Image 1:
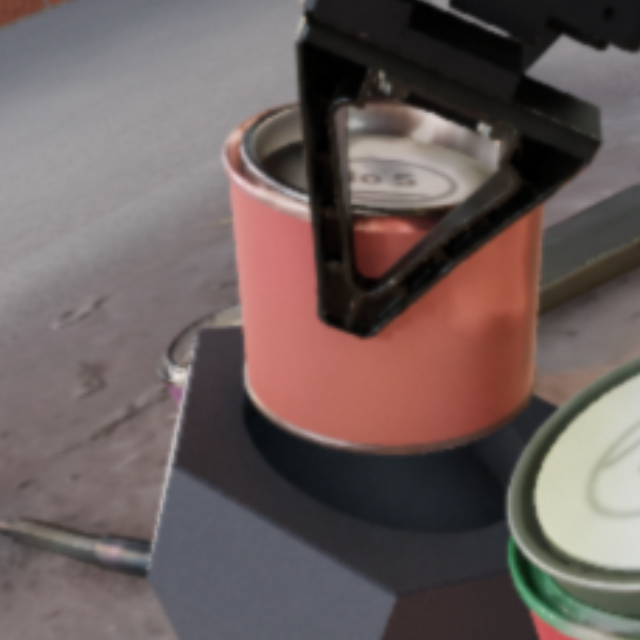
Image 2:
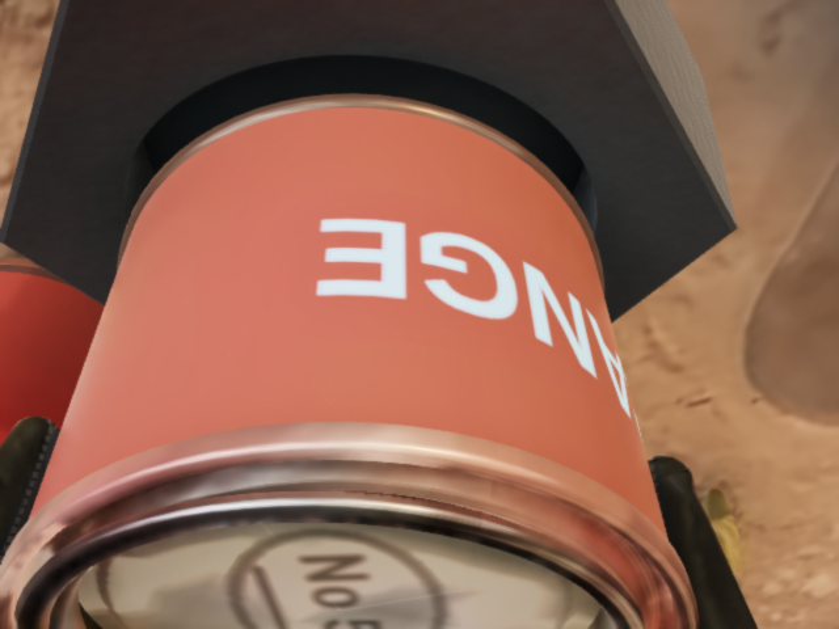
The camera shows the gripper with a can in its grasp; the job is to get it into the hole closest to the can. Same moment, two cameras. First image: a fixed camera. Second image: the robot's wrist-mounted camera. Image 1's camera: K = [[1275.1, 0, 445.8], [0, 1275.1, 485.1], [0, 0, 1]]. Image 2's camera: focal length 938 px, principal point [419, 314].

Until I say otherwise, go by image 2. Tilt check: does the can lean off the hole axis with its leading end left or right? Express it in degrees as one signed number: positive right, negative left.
+1

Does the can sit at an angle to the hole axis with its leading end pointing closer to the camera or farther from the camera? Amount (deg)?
15 degrees farther

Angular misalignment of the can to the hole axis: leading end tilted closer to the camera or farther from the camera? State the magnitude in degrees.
15 degrees farther

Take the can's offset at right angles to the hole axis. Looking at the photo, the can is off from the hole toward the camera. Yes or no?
Yes

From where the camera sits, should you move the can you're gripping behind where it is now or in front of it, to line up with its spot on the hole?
Behind
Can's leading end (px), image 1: [391, 372]
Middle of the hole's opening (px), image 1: [391, 434]
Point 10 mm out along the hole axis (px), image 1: [400, 406]
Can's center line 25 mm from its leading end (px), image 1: [391, 292]
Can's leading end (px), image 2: [363, 310]
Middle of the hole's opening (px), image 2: [363, 237]
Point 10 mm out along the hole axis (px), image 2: [361, 281]
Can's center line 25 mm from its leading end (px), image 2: [356, 422]
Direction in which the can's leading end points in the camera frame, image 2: [0.00, -0.66, 0.75]
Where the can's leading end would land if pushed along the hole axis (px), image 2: [367, 218]
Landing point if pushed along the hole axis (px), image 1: [372, 428]
